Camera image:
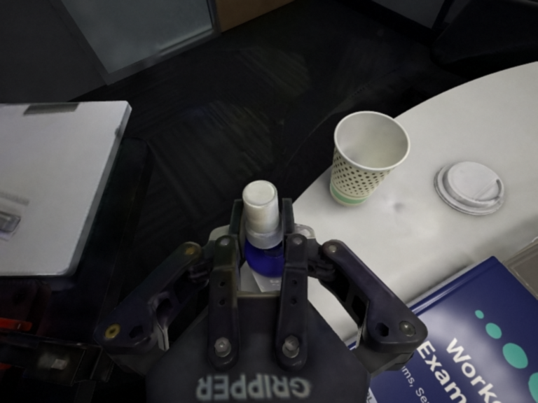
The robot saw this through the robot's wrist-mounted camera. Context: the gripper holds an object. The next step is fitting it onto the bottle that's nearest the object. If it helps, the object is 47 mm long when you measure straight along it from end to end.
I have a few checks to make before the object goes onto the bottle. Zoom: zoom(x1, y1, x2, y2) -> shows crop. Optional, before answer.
zoom(220, 170, 330, 280)
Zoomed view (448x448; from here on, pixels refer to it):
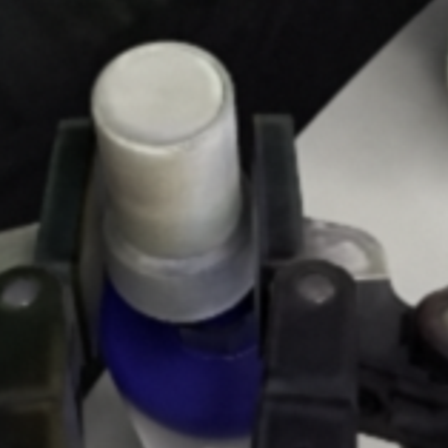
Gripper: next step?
Swing the object's upper end 8° towards the camera, pivoting on its leading end. Shift the object 5.0 mm right and 2.4 mm towards the camera. Then slide it straight on.
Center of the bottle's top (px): [214, 277]
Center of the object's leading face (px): [184, 252]
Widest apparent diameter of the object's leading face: 156 px
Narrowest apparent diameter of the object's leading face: 134 px
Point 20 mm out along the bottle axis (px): [210, 236]
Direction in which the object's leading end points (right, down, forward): [0.06, 0.60, 0.80]
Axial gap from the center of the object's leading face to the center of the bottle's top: 8.8 mm
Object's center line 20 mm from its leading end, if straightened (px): [176, 207]
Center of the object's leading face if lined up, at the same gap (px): [212, 260]
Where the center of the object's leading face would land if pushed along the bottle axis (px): [187, 269]
